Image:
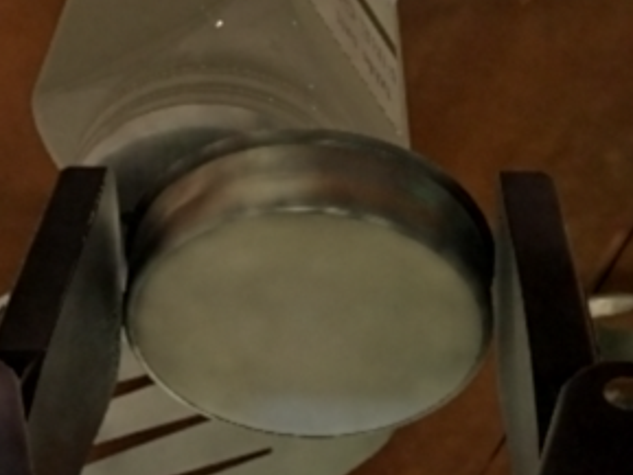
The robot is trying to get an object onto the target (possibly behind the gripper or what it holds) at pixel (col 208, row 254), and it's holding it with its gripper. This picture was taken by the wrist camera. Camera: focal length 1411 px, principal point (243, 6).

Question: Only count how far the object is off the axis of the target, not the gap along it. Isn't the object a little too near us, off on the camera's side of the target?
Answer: Yes

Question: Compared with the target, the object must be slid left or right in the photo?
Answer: Left

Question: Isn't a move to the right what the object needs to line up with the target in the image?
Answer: No

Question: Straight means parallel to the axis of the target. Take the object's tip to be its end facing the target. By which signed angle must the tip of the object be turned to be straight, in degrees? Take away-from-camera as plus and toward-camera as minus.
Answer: +10°
